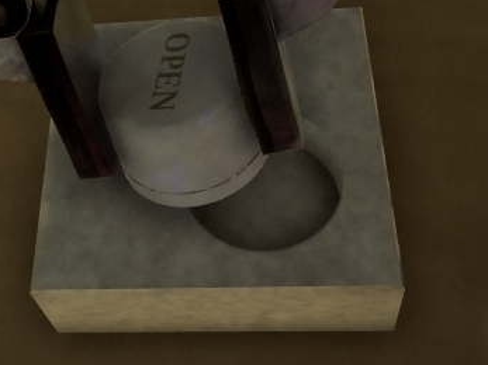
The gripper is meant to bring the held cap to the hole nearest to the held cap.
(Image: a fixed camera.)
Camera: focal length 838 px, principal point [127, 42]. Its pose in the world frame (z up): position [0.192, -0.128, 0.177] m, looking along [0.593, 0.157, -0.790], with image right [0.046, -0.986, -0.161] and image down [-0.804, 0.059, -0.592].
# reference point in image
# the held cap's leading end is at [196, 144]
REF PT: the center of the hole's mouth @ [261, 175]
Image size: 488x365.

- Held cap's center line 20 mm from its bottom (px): [171, 75]
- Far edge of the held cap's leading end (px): [192, 90]
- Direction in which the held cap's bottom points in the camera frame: [0.28, 0.72, 0.63]
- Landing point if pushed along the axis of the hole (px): [198, 153]
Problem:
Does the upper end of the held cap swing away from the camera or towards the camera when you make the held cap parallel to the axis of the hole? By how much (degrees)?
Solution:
Towards, 11.9 deg
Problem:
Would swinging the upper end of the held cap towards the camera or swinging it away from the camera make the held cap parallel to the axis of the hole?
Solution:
Towards
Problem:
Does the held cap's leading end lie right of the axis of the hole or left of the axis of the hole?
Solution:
Left
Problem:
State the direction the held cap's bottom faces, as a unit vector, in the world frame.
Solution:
[-0.19, -0.14, -0.97]
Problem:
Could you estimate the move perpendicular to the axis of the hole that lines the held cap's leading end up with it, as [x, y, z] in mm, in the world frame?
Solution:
[-5.5, -12.7, 0.0]
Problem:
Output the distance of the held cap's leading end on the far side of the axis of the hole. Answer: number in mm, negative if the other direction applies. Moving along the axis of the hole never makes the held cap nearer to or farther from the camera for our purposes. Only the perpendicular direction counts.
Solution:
6.7
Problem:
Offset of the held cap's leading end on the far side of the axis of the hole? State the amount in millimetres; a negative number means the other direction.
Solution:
6.7
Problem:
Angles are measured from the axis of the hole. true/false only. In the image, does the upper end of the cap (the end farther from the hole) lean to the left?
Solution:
true
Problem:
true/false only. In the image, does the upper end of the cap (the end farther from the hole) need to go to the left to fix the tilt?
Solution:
false
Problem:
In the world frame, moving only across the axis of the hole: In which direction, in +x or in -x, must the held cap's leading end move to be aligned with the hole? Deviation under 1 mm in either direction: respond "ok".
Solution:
-x
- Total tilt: 13.7 deg
